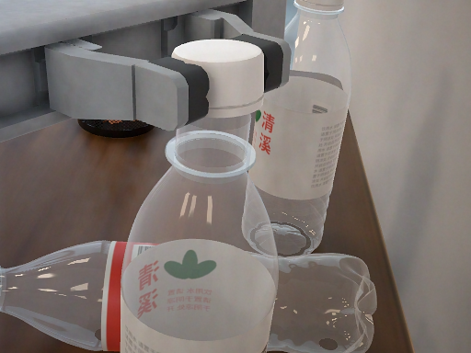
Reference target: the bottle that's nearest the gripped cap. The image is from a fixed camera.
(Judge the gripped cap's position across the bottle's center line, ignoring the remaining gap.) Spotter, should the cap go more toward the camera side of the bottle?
No
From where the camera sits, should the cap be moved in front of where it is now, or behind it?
behind
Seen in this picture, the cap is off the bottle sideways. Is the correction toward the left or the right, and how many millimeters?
Toward the left, 1.0 mm
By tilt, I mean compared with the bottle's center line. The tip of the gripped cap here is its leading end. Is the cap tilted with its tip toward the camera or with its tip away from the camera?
It's tilted 5° with its tip toward the camera.
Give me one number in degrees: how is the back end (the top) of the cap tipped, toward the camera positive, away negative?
-5°
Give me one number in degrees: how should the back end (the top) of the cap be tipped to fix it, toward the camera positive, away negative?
+5°
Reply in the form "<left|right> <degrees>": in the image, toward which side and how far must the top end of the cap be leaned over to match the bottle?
right 5
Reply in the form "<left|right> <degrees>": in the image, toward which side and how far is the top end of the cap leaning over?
left 5
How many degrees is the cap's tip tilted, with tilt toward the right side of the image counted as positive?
5°
